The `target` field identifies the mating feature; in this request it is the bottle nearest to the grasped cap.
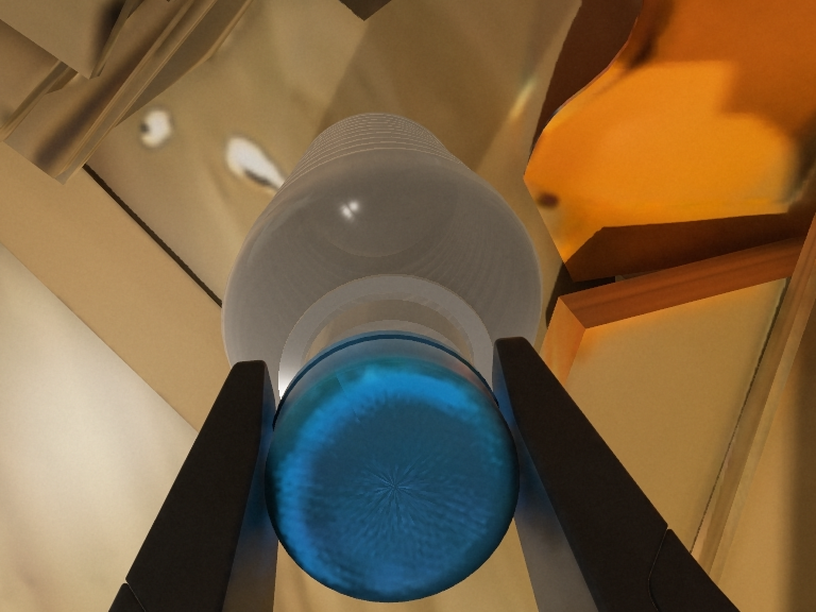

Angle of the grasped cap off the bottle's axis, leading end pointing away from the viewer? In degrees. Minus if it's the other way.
9
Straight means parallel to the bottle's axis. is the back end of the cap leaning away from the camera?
no
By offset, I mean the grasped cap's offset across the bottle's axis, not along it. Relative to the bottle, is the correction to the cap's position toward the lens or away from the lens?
Toward the lens
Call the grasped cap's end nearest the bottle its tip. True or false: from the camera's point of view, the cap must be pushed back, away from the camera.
False
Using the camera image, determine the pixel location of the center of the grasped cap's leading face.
x=388, y=445
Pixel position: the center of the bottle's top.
x=388, y=405
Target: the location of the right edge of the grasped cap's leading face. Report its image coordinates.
x=504, y=426
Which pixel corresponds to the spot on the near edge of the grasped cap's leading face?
x=371, y=331
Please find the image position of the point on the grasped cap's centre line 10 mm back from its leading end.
x=392, y=469
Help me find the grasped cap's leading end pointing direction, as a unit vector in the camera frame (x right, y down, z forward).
[-0.07, -0.16, 0.98]
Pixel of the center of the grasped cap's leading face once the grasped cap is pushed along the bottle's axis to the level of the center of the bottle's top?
x=385, y=420
